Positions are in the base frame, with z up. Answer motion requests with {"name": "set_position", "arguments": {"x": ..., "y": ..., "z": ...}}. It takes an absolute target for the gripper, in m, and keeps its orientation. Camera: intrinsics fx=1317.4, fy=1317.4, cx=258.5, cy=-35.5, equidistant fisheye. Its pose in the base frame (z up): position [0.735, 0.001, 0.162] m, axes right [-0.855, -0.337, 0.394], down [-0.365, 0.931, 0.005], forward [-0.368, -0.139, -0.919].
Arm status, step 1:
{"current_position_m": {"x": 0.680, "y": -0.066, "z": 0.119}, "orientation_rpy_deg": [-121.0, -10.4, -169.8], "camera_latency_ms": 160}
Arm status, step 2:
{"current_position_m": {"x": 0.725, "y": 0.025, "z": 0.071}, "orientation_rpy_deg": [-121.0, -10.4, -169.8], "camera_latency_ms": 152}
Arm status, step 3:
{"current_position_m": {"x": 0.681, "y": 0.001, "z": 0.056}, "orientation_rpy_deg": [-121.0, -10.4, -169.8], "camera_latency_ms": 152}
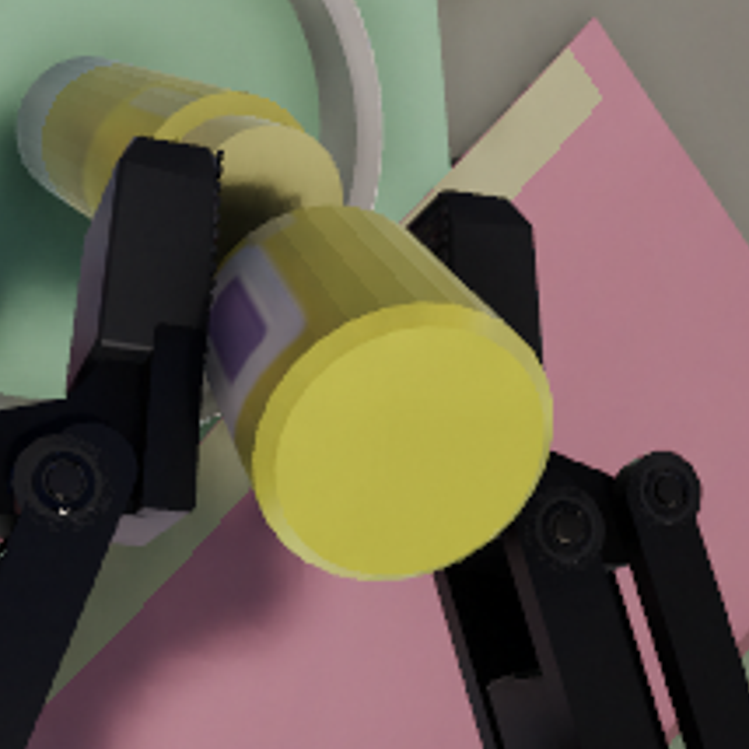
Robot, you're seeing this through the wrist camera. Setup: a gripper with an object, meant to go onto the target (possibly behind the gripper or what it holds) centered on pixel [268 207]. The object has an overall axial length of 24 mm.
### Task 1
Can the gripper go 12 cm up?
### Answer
{"name": "set_position", "arguments": {"x": 0.681, "y": 0.001, "z": 0.176}}
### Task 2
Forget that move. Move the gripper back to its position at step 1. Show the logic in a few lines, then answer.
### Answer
Now at {"x": 0.681, "y": 0.001, "z": 0.056}
Move by {"x": -0.001, "y": -0.067, "z": 0.063}
x: 0.681 - 0.001 = 0.680
y: 0.001 - 0.067 = -0.066
z: 0.056 + 0.063 = 0.119
Final answer: {"name": "set_position", "arguments": {"x": 0.680, "y": -0.066, "z": 0.119}}
